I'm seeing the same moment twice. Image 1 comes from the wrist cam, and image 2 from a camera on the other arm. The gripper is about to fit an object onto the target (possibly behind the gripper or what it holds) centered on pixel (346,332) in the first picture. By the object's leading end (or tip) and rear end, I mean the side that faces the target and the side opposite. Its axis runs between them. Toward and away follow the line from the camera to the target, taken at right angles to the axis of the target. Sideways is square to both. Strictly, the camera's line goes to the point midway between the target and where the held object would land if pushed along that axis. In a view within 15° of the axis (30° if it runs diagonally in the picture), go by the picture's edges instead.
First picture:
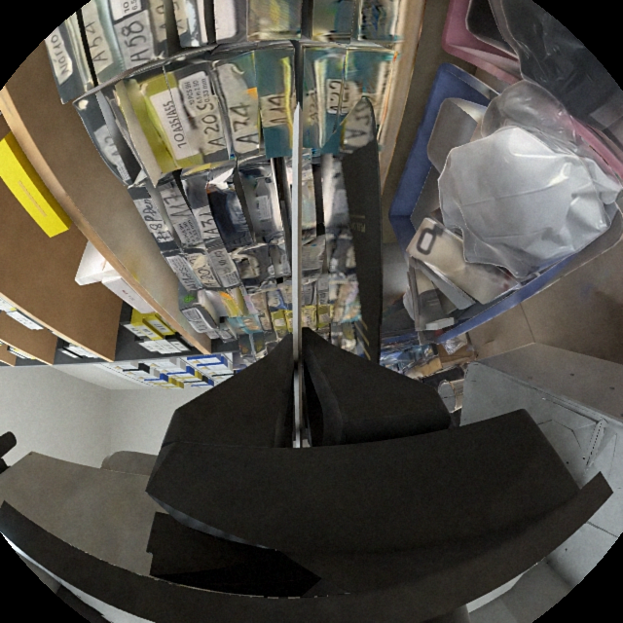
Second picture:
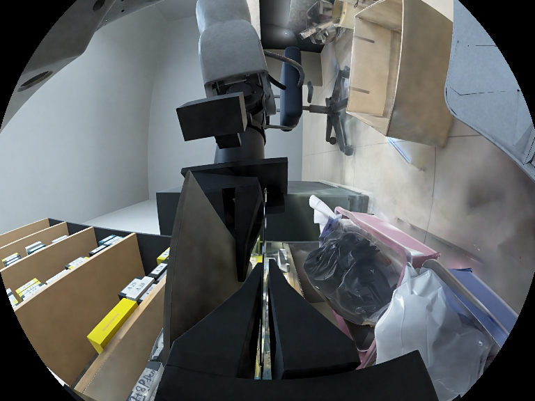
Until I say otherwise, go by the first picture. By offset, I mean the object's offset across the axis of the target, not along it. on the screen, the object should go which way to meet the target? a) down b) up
b
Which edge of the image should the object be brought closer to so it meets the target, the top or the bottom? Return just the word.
top
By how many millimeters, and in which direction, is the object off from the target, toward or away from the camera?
7.2 mm away from the camera
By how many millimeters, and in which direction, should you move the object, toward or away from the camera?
7.2 mm toward the camera
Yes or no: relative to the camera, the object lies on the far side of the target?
Yes
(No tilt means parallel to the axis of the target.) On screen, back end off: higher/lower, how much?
Higher, 6°
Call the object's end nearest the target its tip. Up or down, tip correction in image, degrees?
Up 6°
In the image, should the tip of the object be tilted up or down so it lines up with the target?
up
